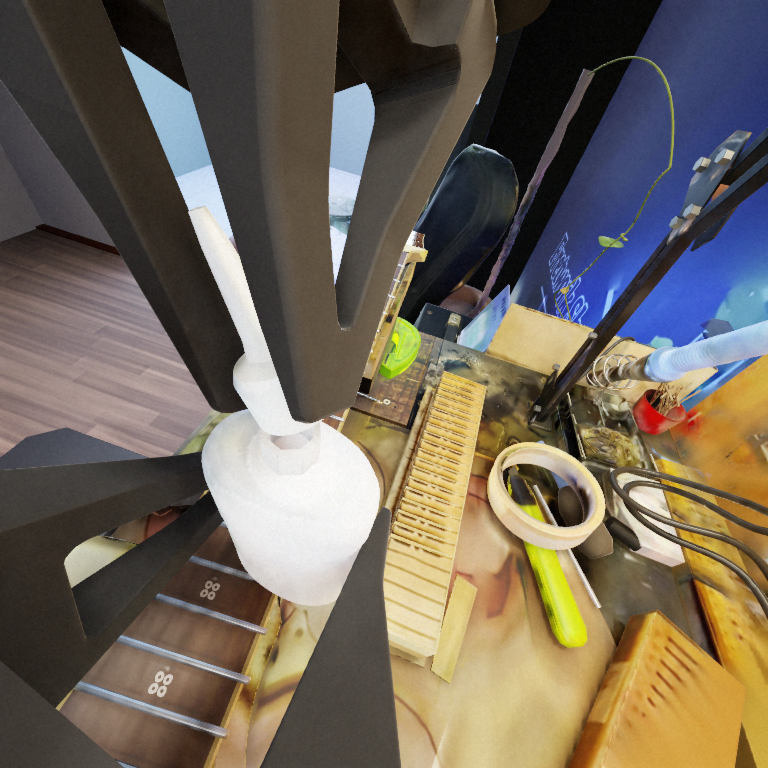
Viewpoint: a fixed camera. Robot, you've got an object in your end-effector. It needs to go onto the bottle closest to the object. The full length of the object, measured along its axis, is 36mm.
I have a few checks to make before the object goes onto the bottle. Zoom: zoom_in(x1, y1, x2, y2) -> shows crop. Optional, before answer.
zoom_in(70, 150, 460, 540)
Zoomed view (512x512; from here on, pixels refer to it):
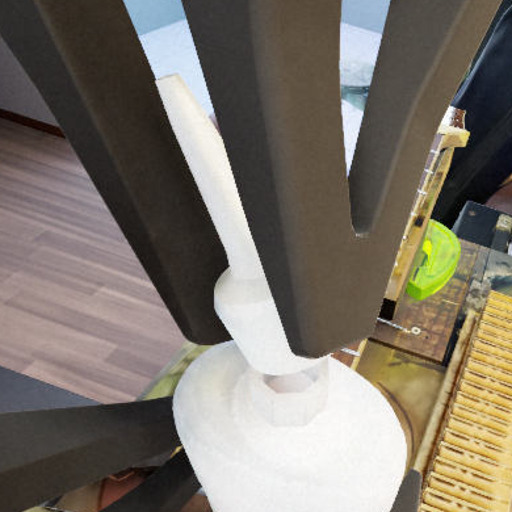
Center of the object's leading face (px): (300, 333)
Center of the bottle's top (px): (290, 368)
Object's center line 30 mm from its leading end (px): (194, 130)
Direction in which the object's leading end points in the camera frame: [0.22, 0.76, 0.61]
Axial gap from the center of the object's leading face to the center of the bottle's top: 6.0 mm
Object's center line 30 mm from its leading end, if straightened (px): (297, 144)
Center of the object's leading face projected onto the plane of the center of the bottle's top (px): (300, 356)

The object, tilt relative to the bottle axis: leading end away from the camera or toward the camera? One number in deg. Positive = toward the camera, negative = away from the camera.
13

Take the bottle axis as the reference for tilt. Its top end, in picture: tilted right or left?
left

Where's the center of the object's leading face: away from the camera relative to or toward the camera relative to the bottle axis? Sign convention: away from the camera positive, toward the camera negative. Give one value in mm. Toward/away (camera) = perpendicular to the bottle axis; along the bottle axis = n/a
2.1

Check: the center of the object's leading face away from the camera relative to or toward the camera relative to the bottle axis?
Away

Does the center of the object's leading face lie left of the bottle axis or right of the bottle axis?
Right

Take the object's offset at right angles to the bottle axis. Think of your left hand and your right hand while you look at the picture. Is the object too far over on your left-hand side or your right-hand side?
It's too far over on the right-hand side.
